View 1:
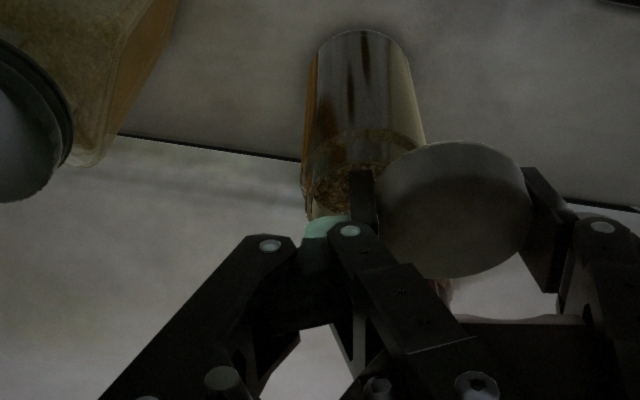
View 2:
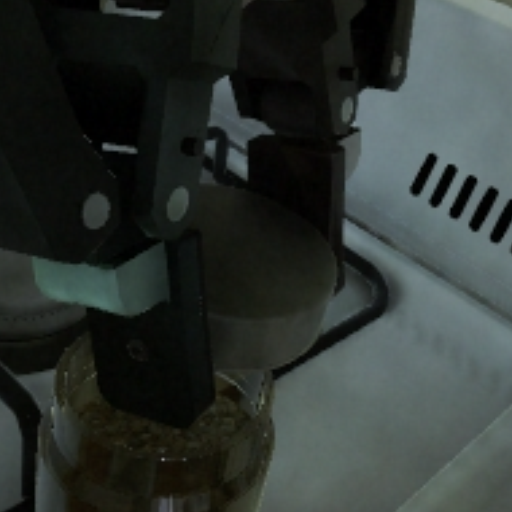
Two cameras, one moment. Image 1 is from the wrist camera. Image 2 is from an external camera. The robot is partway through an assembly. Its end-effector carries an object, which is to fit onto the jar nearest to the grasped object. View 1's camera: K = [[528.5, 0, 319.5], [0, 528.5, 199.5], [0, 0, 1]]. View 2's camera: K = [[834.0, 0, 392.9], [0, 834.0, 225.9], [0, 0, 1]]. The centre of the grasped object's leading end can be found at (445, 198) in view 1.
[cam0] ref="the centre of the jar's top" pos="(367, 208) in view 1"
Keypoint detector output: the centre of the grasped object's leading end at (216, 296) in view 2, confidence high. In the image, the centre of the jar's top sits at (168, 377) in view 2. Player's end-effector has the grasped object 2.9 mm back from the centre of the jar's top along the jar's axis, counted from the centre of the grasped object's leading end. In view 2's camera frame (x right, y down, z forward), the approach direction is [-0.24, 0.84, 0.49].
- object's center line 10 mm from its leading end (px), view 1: (450, 224)
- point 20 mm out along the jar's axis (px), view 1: (370, 256)
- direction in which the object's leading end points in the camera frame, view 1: [0.01, -0.71, 0.70]
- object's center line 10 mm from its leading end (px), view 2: (226, 258)
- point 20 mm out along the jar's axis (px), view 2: (181, 290)
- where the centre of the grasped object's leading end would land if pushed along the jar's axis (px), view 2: (214, 307)
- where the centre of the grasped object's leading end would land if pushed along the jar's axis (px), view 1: (443, 192)

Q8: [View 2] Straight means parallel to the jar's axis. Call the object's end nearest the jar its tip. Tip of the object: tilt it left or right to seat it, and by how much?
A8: Right by 4°

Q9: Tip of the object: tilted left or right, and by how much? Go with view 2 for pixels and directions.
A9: Left by 4°

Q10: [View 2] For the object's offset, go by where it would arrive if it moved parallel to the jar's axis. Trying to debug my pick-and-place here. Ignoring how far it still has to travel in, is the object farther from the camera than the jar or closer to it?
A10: Farther

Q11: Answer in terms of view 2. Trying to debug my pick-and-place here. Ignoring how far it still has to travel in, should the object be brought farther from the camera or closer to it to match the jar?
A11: Closer

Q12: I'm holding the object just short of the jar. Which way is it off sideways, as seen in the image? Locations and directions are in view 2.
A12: Right.

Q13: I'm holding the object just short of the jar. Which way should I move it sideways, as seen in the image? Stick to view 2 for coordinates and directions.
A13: Left.

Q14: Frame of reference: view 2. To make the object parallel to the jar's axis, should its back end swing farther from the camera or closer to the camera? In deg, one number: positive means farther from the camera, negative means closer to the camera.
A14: +2

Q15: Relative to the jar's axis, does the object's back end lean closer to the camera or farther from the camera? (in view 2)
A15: closer

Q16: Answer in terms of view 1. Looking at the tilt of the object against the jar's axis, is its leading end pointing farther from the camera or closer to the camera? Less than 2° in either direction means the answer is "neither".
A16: closer

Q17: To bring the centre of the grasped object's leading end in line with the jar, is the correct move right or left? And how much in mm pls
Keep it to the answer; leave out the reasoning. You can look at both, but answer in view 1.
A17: left, 23 mm

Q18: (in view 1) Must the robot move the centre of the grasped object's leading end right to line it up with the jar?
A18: no
